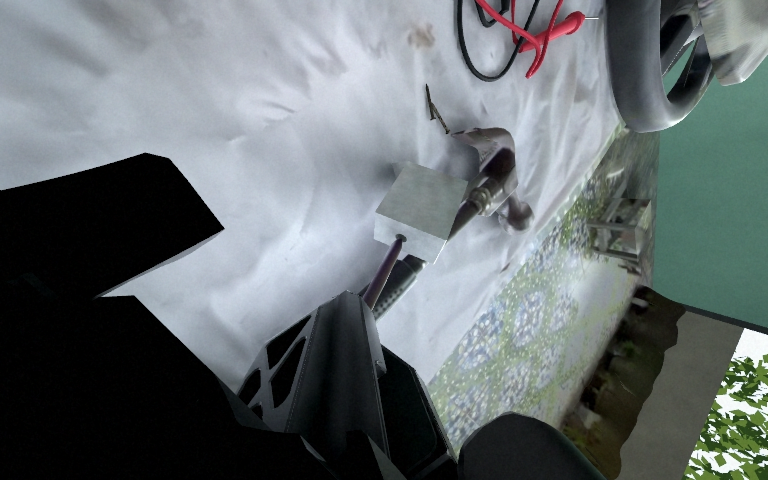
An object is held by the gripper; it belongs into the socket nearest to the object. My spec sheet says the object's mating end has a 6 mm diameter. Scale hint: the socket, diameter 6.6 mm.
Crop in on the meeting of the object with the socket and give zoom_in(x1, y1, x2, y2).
zoom_in(350, 210, 450, 310)
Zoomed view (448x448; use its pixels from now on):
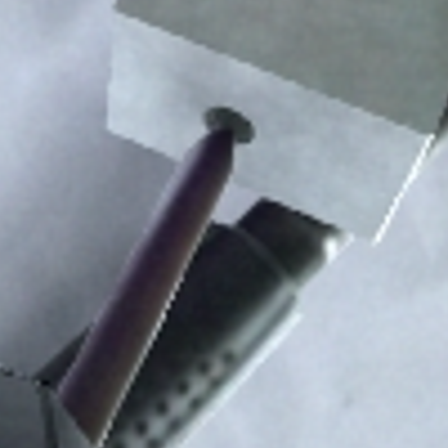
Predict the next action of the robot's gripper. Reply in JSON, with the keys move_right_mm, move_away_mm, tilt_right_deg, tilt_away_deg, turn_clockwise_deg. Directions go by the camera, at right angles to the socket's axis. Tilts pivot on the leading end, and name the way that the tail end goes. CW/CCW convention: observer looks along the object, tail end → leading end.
{"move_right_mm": 0.1, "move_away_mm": -0.2, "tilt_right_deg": 0, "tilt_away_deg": 5, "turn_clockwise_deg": 0}
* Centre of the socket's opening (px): (228, 125)
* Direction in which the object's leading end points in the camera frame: [0.39, -0.68, 0.62]
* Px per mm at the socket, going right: 8.4
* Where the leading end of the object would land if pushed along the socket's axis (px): (227, 126)
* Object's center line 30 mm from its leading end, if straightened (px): (114, 345)
